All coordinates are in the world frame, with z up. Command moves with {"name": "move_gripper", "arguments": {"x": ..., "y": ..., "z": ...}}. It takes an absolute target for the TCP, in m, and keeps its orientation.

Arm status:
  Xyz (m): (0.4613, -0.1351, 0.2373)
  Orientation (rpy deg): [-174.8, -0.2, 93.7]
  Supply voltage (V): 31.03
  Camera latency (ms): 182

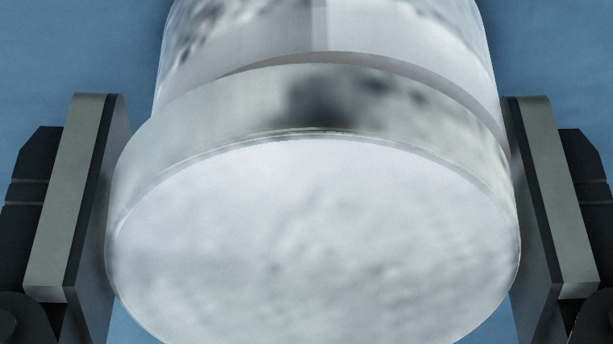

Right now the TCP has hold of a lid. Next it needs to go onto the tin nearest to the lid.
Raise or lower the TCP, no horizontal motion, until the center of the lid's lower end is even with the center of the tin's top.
{"name": "move_gripper", "arguments": {"x": 0.4613, "y": -0.1351, "z": 0.2337}}

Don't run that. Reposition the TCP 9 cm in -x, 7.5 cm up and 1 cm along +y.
{"name": "move_gripper", "arguments": {"x": 0.3713, "y": -0.1251, "z": 0.3123}}
